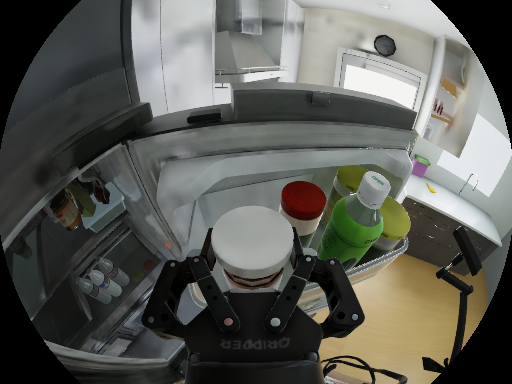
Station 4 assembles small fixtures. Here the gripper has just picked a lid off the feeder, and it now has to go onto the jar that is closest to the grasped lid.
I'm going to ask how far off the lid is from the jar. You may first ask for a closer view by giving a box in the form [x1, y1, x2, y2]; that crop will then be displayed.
[180, 180, 320, 320]
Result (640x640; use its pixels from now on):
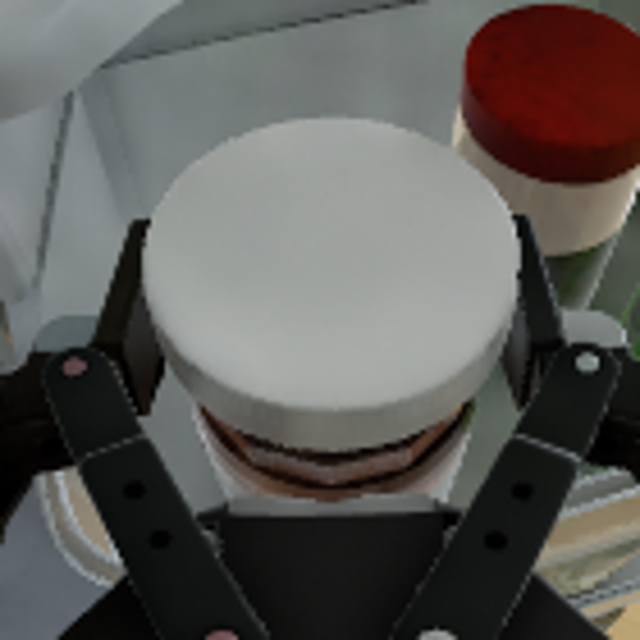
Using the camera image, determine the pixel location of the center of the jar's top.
x=332, y=331
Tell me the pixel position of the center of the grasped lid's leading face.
x=332, y=289
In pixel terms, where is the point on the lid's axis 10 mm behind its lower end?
x=331, y=260
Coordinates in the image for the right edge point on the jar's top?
x=476, y=323
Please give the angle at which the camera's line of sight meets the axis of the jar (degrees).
29
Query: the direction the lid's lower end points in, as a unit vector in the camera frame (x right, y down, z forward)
[-0.01, 0.79, 0.61]
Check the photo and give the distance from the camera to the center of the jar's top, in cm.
19.1 cm
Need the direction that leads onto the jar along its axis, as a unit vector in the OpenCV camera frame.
[0.00, 0.74, 0.67]
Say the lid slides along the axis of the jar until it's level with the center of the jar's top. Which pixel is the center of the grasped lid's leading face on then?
x=333, y=341
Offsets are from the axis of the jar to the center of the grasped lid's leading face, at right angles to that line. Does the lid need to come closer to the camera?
No.
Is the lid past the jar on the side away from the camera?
No
